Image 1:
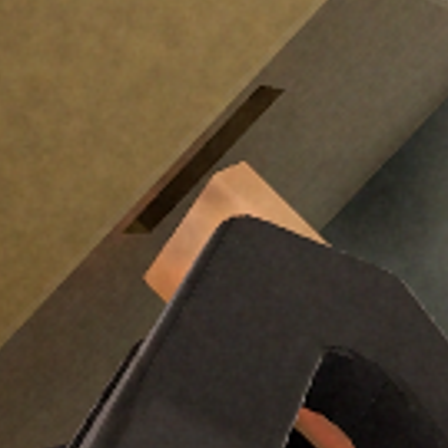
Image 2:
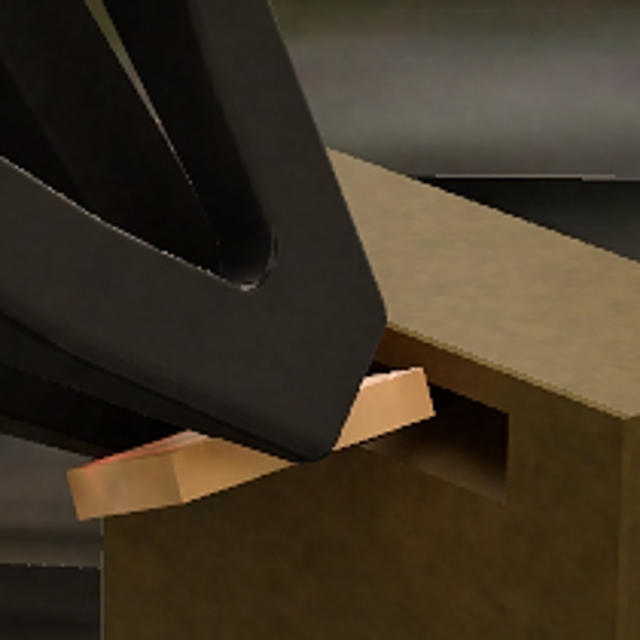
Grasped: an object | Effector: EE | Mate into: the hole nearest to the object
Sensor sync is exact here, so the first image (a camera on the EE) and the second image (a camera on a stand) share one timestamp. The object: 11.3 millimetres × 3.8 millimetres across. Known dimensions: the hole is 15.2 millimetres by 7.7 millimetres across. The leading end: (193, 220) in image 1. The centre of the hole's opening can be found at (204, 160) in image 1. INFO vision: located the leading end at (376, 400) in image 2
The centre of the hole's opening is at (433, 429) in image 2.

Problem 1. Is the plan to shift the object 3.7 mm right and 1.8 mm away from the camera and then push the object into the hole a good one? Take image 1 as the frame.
Not yet. Swing the object's rear end 5° away from the camera, pivoting on its leading end. Twist it 25° clockwise, as seen from its rear end. Then make that move, and push it straight in.
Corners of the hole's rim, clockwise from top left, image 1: (260, 84), (285, 89), (150, 232), (120, 233)
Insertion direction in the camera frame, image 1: [-0.70, -0.69, 0.20]
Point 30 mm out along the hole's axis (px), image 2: (163, 550)
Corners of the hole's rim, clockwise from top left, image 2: (361, 355), (508, 413), (506, 505), (360, 445)
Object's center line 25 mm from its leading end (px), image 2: (154, 476)
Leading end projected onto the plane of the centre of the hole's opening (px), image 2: (402, 388)
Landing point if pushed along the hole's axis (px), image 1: (165, 192)
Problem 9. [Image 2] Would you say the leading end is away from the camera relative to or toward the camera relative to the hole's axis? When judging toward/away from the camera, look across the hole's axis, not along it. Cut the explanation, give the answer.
Away
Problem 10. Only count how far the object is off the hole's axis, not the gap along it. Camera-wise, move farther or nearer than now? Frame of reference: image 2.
Nearer
